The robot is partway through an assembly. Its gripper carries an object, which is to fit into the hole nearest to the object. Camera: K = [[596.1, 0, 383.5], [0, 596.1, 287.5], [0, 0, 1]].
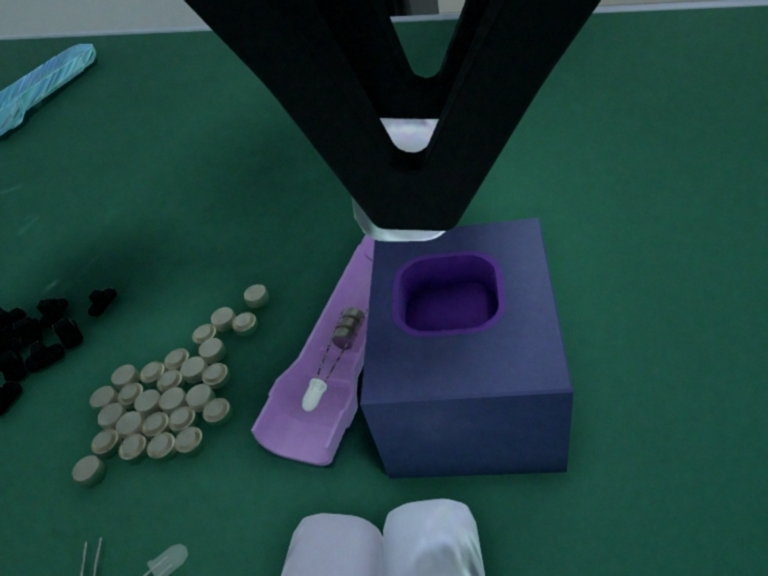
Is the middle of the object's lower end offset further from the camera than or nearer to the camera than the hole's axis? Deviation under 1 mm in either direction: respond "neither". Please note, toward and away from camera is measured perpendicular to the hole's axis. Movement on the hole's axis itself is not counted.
Nearer
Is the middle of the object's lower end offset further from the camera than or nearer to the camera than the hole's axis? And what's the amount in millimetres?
Nearer, 1.9 mm
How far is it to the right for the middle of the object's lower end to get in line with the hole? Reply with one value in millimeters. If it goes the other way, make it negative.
6.0
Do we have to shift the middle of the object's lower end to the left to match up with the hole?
No
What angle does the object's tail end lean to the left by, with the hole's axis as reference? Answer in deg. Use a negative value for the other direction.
-7
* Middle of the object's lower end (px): (405, 216)
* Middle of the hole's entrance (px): (447, 291)
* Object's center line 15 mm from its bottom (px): (402, 153)
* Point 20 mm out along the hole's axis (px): (437, 226)
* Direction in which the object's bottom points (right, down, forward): [0.06, 0.68, 0.73]
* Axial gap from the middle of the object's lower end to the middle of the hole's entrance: 25.8 mm
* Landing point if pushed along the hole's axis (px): (422, 301)
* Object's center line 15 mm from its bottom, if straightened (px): (392, 154)
